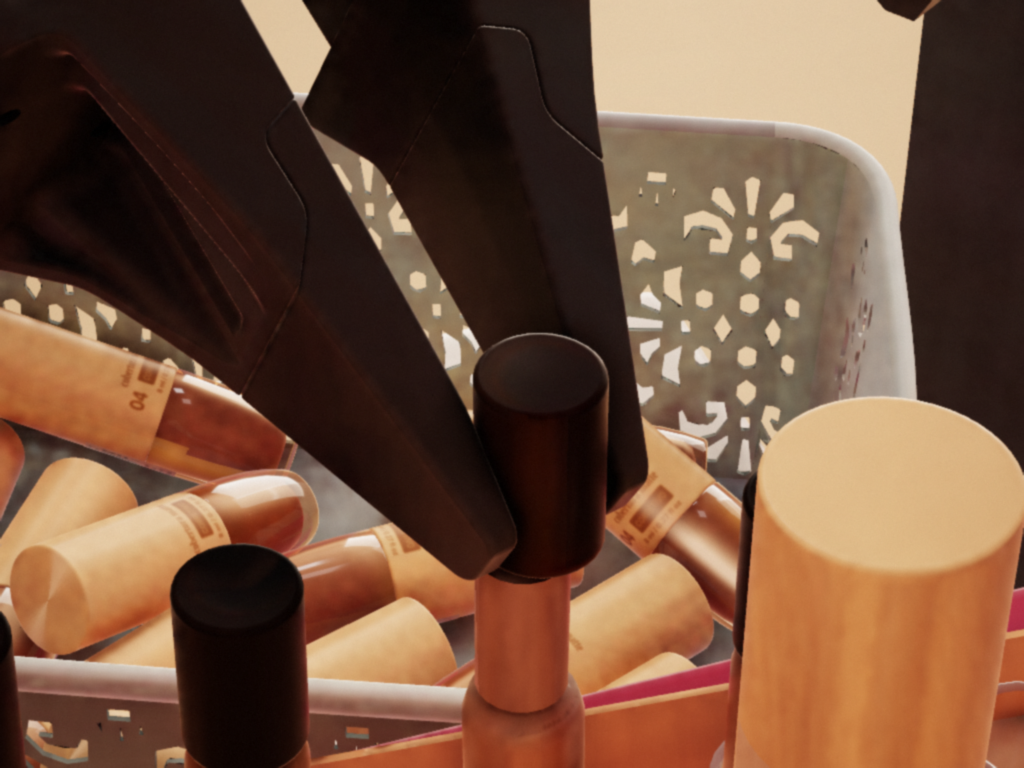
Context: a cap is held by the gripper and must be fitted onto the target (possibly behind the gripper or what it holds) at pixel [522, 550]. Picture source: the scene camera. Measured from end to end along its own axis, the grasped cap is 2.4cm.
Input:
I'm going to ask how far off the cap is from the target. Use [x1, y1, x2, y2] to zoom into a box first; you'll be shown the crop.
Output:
[370, 300, 750, 680]
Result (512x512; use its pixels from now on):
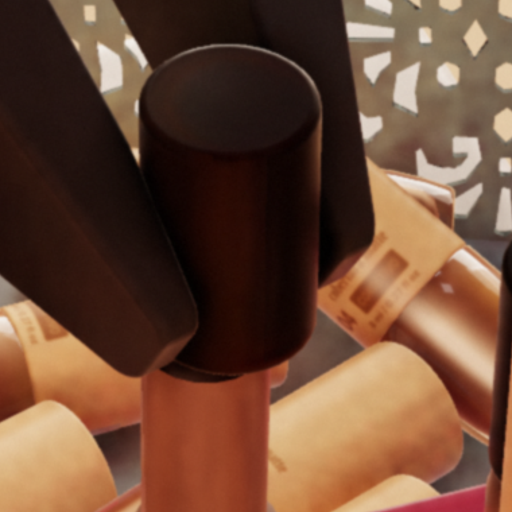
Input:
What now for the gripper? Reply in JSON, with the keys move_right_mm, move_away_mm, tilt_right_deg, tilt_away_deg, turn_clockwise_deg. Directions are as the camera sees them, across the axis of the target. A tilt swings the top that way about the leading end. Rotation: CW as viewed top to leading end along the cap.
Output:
{"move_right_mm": -1.9, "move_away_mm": -1.6, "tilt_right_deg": 0, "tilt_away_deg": 1, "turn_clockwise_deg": 0}
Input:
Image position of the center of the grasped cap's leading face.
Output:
x=229, y=317
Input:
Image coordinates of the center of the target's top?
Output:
x=206, y=337
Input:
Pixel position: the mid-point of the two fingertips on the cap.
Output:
x=250, y=310
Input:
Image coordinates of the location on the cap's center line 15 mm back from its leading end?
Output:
x=232, y=182
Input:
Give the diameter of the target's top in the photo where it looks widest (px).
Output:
131 px
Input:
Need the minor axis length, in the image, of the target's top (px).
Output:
89 px
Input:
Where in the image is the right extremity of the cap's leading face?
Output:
x=316, y=319
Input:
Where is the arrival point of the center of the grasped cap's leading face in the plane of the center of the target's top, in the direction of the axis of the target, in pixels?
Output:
x=228, y=325
